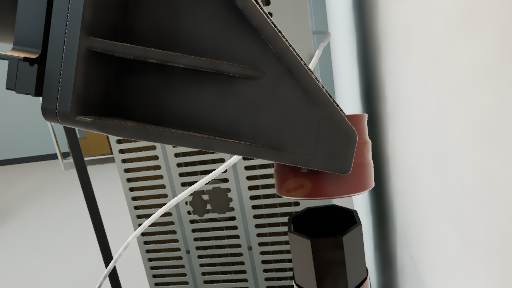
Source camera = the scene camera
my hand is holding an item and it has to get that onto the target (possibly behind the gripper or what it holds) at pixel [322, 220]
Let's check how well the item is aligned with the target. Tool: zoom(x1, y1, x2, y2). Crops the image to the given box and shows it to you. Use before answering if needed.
zoom(210, 88, 410, 288)
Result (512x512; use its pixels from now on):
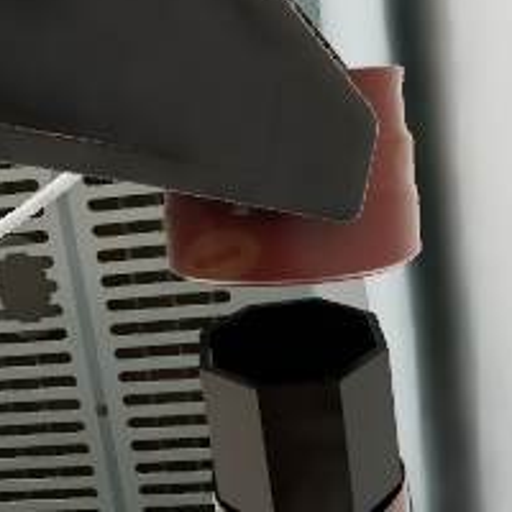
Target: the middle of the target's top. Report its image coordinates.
(289, 339)
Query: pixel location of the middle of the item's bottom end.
(293, 268)
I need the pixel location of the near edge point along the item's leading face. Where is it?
(298, 288)
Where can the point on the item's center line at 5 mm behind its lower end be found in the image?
(289, 230)
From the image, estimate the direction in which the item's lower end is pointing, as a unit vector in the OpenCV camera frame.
[0.09, 1.00, 0.00]
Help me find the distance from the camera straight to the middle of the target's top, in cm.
14.4 cm
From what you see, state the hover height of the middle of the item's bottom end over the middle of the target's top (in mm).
13.0 mm
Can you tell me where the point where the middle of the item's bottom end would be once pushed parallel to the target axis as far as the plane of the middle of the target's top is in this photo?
(304, 359)
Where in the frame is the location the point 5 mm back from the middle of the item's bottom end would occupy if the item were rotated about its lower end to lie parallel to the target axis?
(288, 232)
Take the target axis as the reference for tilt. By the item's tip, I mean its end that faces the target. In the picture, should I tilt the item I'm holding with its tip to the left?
No
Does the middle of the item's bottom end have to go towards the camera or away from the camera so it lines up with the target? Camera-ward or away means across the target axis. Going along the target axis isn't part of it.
Away
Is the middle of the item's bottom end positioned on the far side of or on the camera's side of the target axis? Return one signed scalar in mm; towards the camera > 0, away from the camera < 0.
+5.8
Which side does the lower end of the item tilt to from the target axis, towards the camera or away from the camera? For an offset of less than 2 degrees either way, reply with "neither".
Towards
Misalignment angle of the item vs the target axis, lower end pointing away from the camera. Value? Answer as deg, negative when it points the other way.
-16
